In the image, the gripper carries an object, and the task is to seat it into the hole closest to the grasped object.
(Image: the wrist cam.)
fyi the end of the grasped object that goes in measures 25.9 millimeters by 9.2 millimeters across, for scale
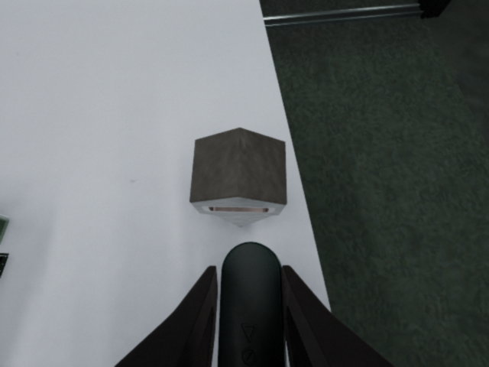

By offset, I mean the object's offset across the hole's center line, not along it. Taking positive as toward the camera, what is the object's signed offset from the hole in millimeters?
-5.1 mm
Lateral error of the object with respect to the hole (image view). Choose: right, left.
Right
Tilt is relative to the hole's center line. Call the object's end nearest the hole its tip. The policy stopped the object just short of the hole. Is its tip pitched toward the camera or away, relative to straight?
Its tip is pitched away from the camera.
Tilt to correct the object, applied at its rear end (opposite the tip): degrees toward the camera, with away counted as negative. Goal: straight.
-2°
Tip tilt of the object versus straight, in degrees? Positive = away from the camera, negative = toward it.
+2°
